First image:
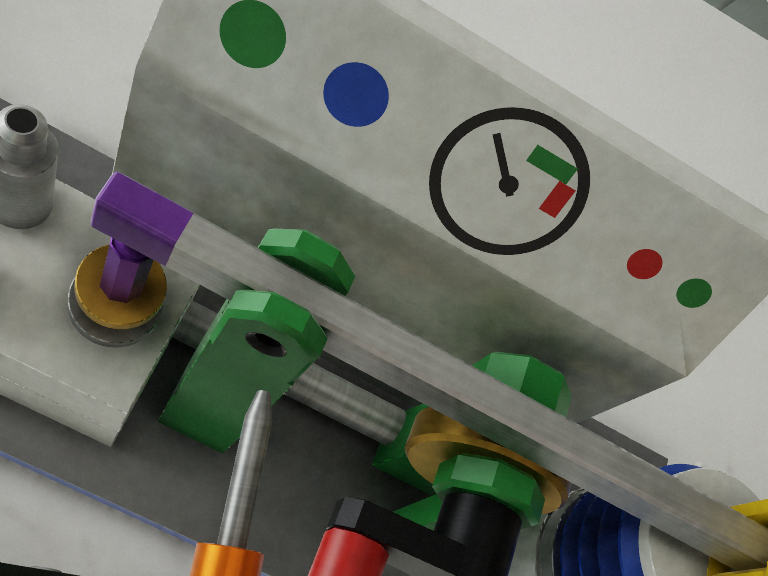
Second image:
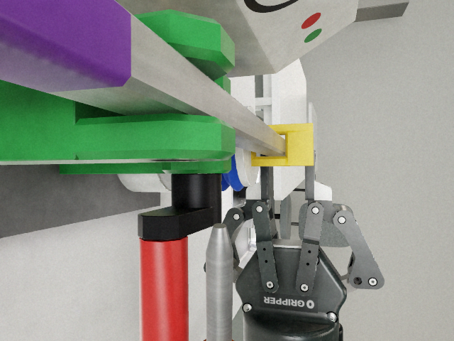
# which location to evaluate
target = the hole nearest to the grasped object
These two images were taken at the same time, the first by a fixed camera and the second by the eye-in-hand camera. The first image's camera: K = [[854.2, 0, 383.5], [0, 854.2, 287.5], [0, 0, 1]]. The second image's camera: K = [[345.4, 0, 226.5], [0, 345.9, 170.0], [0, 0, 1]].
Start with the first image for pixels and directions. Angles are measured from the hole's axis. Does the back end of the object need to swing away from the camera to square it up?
No
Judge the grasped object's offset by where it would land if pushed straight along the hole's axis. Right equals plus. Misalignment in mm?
4 mm
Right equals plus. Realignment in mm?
-4 mm
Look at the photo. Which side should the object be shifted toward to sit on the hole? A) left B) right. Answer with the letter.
A
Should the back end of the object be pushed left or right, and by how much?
Left, 13°
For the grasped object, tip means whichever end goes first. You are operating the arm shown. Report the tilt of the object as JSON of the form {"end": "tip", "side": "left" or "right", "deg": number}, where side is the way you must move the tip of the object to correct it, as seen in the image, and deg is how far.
{"end": "tip", "side": "right", "deg": 13}
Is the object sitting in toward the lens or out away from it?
in
